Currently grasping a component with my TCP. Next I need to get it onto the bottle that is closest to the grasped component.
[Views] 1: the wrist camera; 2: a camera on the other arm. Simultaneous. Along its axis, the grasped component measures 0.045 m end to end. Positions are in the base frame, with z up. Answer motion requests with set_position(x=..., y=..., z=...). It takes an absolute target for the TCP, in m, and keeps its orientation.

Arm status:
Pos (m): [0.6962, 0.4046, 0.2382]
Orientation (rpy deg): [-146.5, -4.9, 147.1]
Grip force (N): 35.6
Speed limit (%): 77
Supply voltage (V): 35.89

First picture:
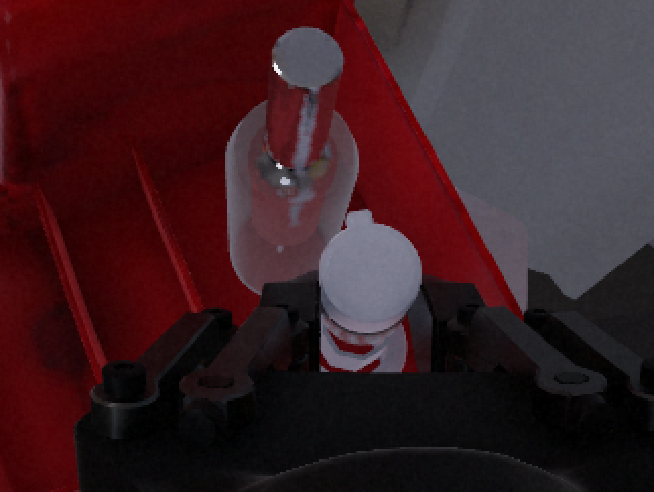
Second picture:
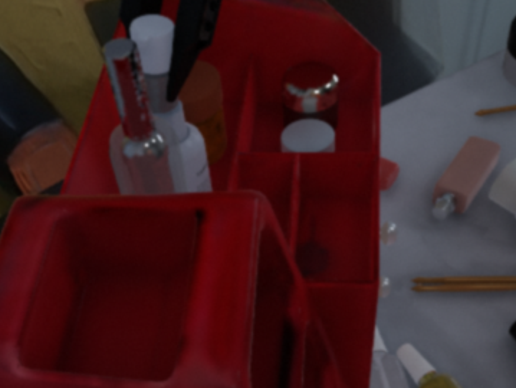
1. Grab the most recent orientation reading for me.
[-146.5, -4.9, 147.1]
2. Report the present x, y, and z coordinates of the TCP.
[0.6962, 0.4046, 0.2382]
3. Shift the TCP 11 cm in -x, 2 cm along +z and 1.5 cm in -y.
set_position(x=0.5862, y=0.3896, z=0.2582)
